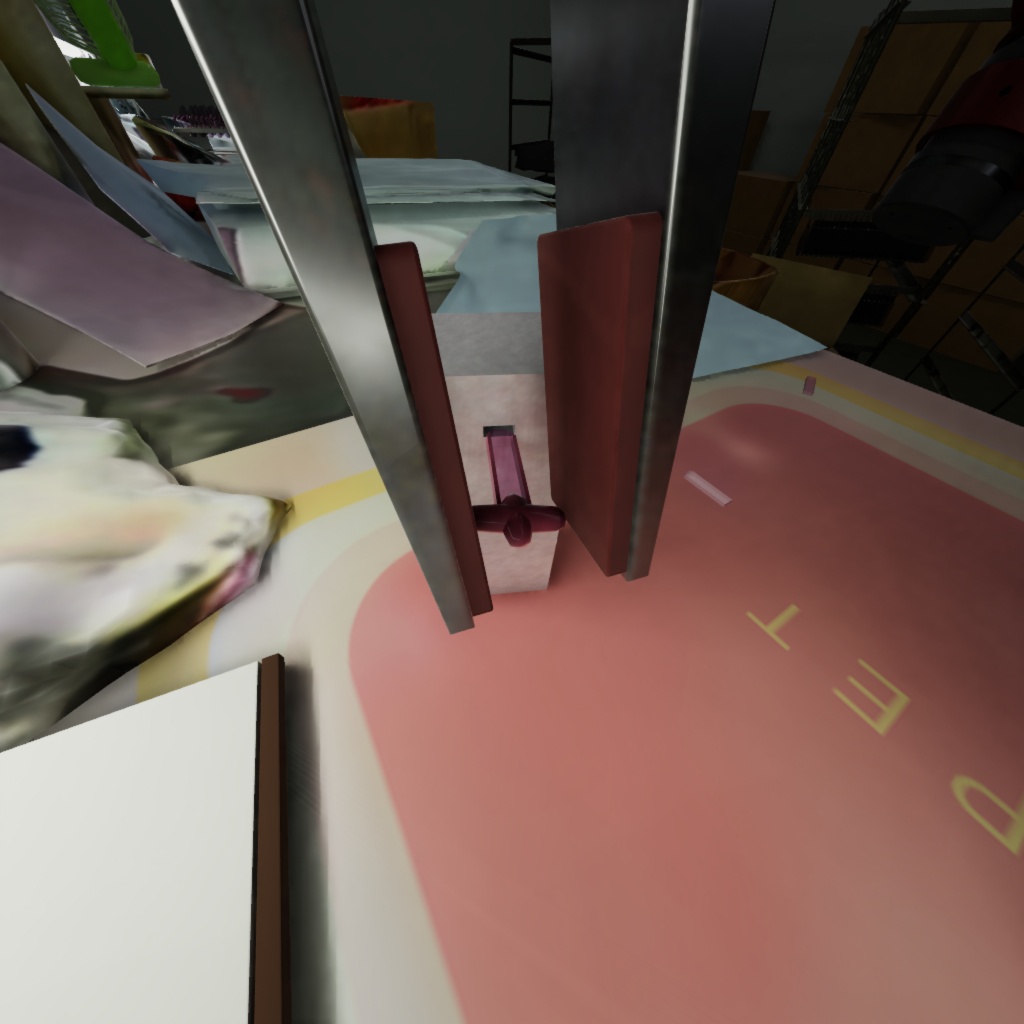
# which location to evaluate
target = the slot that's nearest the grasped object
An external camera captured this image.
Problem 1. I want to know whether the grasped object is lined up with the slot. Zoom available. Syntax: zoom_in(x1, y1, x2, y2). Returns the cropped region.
zoom_in(410, 390, 580, 560)
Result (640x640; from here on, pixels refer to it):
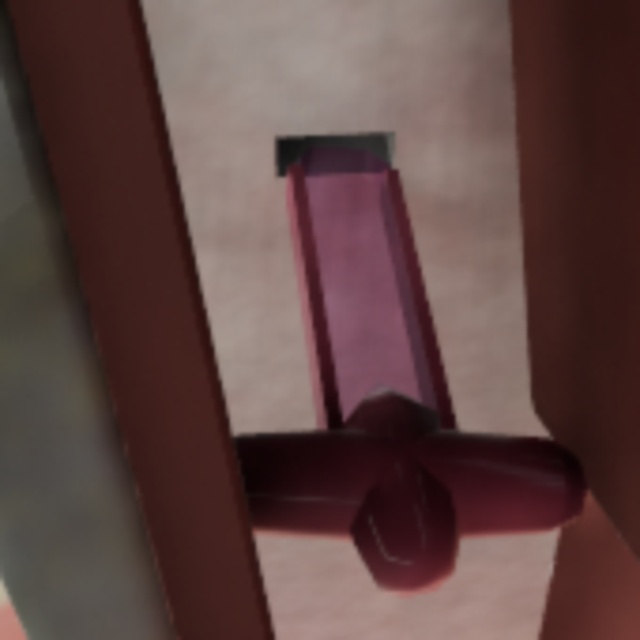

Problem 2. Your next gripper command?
Turn the grasped object 7.5° counterclockwise, as seen from its tail end. Then push it straight in.

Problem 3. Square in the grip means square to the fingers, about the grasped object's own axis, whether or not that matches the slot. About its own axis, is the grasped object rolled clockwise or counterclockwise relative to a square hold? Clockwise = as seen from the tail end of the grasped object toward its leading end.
clockwise

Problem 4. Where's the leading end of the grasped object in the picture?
(337, 162)

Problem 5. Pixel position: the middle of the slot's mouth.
(335, 154)

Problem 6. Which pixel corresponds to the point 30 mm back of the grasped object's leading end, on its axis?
(411, 560)

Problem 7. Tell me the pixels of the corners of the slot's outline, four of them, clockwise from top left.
(275, 137), (395, 131), (393, 172), (276, 177)

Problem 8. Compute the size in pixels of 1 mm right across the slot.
16.7

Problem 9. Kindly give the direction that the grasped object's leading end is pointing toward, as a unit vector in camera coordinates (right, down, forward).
[-0.13, -0.74, 0.66]

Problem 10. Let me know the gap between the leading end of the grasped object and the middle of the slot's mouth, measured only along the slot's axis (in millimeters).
0.8 mm

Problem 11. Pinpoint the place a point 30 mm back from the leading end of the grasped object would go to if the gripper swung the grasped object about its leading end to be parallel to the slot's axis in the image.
(400, 563)

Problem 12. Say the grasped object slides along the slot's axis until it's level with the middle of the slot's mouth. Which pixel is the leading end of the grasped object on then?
(336, 153)
